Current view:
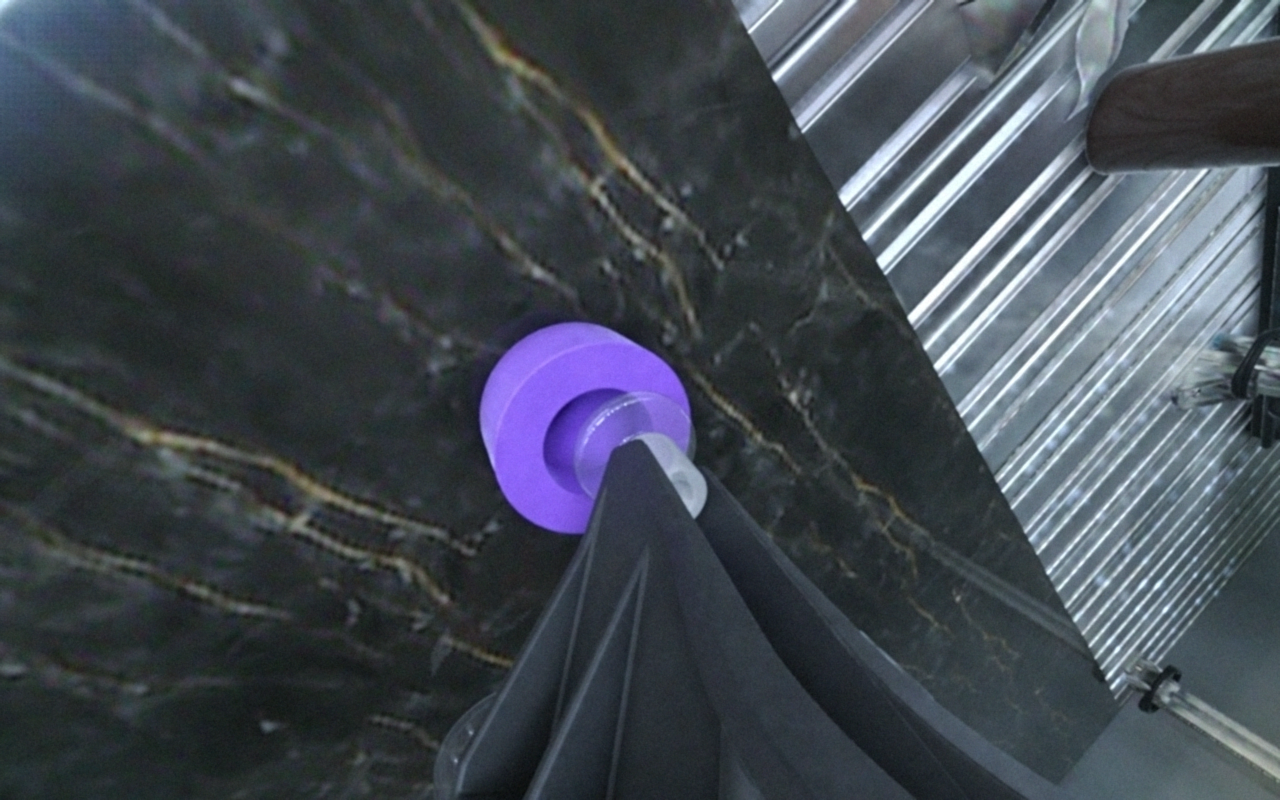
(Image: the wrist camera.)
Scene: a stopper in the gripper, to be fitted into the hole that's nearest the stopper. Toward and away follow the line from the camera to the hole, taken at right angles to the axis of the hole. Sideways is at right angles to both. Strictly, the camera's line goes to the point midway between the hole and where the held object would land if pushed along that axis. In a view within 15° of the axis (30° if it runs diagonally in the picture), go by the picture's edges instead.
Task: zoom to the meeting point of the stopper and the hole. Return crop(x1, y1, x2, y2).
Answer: crop(550, 320, 780, 550)
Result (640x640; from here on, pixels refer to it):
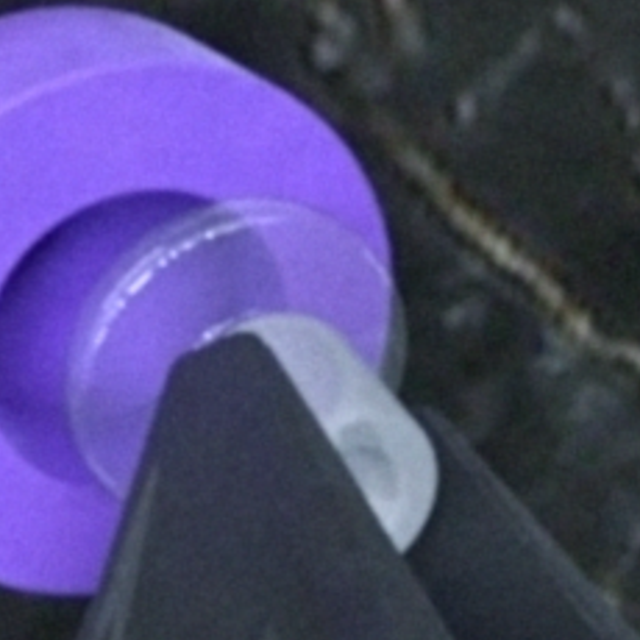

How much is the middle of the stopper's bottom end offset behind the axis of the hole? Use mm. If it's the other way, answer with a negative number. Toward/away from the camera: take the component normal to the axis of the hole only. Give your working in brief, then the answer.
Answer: Leading end at (229, 356), hole at (140, 344)
Gap along the axis ≈ 16.7 mm
Pushed straight in, it lands at (174, 299)
Its miss has a component of 10.6 px toward the viewer
Scale that way ≈ 7.2 px/mm
Offset = 10.6 / 7.2 = 1.5 mm
=> -1.5

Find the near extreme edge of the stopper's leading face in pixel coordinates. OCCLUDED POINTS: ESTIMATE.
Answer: (126, 239)

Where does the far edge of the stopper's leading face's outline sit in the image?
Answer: (320, 458)

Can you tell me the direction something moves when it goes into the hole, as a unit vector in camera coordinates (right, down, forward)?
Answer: [-0.40, -0.32, 0.86]

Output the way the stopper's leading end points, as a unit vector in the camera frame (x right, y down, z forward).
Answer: [-0.36, -0.35, 0.86]
